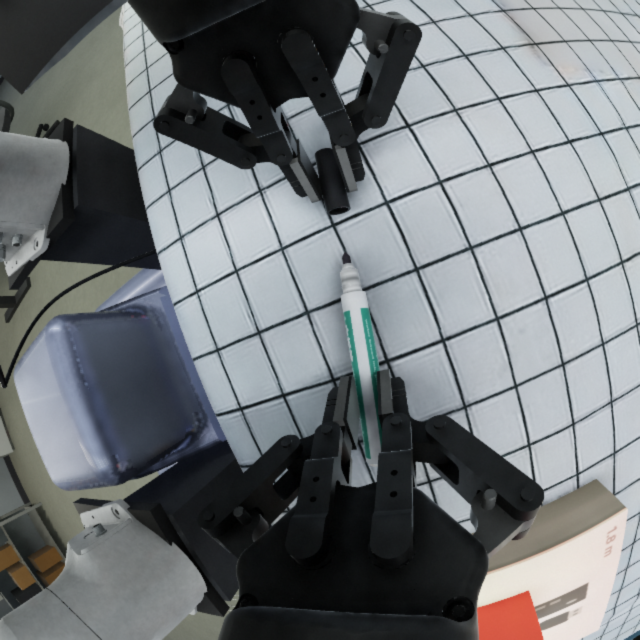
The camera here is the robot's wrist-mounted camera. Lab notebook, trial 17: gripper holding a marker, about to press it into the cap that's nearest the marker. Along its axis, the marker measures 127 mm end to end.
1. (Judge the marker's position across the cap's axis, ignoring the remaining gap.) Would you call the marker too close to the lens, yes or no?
Yes
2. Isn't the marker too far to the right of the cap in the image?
No
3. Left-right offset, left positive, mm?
1.9 mm
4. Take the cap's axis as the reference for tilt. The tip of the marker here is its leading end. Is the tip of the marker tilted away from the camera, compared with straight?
Yes
